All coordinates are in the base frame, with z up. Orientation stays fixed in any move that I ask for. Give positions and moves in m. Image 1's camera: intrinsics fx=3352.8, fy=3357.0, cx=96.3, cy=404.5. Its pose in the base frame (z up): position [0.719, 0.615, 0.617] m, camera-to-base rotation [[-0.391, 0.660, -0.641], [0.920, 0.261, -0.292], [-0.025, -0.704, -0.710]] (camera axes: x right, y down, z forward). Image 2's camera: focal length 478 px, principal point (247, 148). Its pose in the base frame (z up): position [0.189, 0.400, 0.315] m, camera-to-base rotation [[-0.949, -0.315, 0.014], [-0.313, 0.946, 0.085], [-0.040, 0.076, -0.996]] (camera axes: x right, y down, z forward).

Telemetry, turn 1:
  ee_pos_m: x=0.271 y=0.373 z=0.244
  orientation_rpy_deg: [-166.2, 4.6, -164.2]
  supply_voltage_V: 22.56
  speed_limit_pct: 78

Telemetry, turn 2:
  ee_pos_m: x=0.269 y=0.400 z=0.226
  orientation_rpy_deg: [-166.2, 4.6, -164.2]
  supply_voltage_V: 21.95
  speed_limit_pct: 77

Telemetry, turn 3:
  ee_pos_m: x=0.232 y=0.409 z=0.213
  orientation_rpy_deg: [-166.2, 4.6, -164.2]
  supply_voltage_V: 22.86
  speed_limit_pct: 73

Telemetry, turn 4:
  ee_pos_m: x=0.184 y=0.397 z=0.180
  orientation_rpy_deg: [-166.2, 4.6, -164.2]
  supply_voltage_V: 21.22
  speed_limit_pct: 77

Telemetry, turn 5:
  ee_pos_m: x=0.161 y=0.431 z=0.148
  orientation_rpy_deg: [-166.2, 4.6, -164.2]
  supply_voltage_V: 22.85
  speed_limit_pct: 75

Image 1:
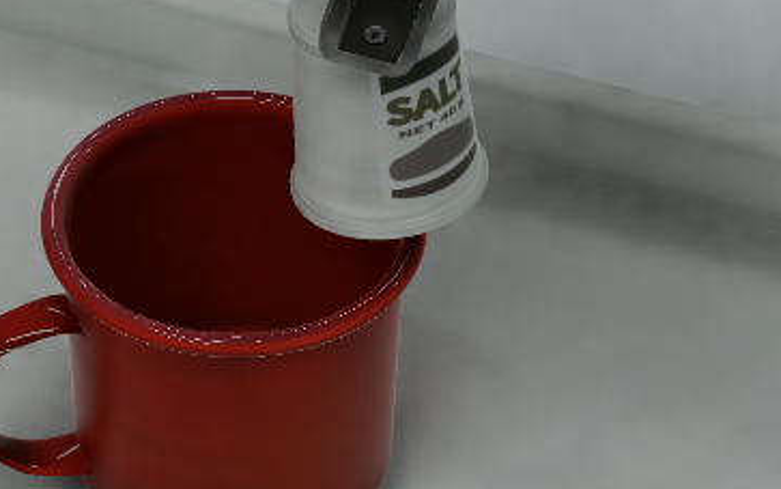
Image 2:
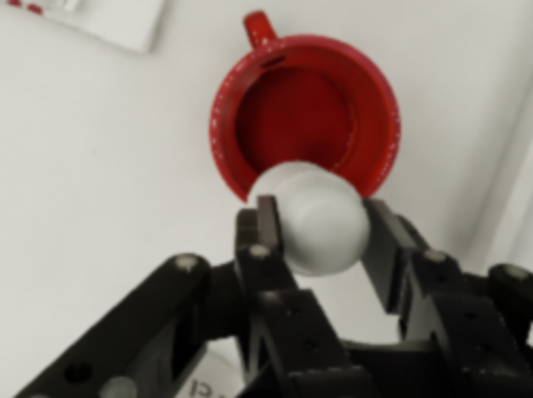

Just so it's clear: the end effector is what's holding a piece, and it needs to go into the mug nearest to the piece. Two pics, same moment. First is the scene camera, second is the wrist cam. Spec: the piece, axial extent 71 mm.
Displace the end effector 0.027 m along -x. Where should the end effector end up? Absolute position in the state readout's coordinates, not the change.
x=0.134 y=0.431 z=0.148

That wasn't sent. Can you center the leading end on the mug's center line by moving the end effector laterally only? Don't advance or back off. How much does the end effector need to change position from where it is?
x=0.007 y=-0.036 z=0.000

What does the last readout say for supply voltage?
22.85 V
